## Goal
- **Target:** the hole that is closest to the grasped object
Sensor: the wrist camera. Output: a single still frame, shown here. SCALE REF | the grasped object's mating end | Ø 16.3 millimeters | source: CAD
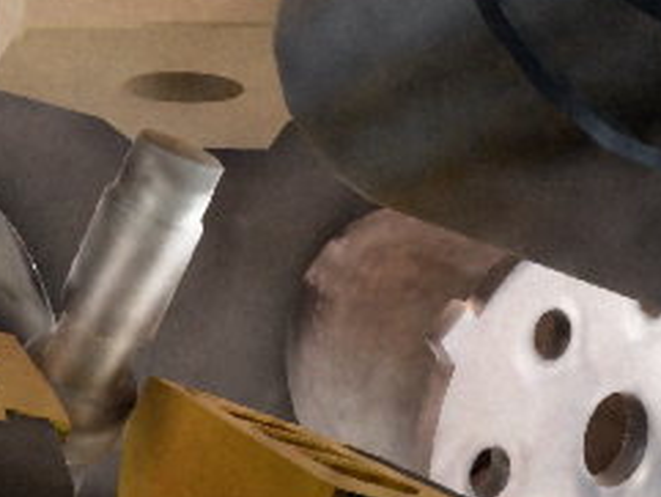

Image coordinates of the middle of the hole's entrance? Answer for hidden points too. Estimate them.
(182, 88)

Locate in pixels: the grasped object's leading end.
(181, 146)

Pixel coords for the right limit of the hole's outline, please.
(245, 91)

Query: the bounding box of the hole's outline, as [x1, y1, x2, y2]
[121, 71, 244, 103]

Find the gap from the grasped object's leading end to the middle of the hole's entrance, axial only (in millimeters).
9.4 mm

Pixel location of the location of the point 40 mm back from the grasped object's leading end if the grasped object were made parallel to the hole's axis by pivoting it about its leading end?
(171, 433)

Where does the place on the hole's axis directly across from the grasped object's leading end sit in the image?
(180, 148)

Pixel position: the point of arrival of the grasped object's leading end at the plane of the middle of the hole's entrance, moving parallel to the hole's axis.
(184, 86)

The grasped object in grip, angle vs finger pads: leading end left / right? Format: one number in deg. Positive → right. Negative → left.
2

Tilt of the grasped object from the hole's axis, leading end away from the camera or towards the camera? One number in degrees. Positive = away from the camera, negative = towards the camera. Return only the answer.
-19

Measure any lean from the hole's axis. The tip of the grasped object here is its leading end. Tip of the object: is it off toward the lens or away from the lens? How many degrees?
Toward the lens, 19°
